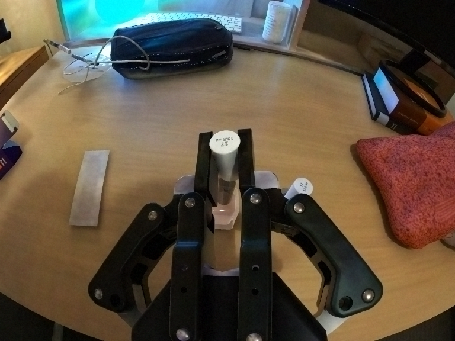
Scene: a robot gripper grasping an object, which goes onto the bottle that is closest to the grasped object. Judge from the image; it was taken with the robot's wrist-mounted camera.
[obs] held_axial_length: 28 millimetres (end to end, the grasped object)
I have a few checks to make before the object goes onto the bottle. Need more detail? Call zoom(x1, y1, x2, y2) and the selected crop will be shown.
zoom(180, 120, 290, 230)
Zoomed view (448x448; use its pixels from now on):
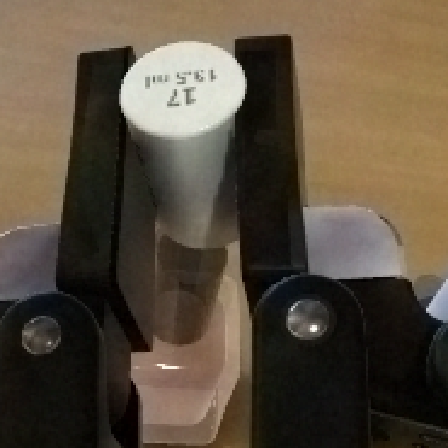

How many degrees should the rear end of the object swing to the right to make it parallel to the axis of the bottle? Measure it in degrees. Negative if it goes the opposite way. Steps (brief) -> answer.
Leading end at (208, 201)
20 mm back along its center line: (189, 121)
If it were straight, that would be at (227, 117)
The difference has a component of 36.1 px to the left
At about 7.37 px/mm, that's 36.1 / 7.37 = 4.9 mm
Its rear end leans asin(4.9 / 20) = 14° that way, so its leading end points to the right
So: 14

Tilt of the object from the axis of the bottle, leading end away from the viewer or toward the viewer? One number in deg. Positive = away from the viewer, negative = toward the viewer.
4

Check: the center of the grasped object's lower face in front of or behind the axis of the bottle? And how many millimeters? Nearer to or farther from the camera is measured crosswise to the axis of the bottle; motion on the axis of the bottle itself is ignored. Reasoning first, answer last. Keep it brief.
Leading end at (208, 201), bottle at (192, 253)
Gap along the axis ≈ 26.7 mm
Pushed straight on, it lands at (189, 287)
Its miss has a component of 33.9 px toward the viewer
Scale that way ≈ 4.72 px/mm
Offset = 33.9 / 4.72 = 7.2 mm
So: 7.2 mm in front
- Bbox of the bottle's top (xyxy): [155, 223, 227, 284]
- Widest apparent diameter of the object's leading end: 112 px
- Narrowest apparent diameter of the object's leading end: 92 px
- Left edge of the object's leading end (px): (154, 197)
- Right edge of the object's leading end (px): (264, 206)
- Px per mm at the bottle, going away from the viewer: 4.6
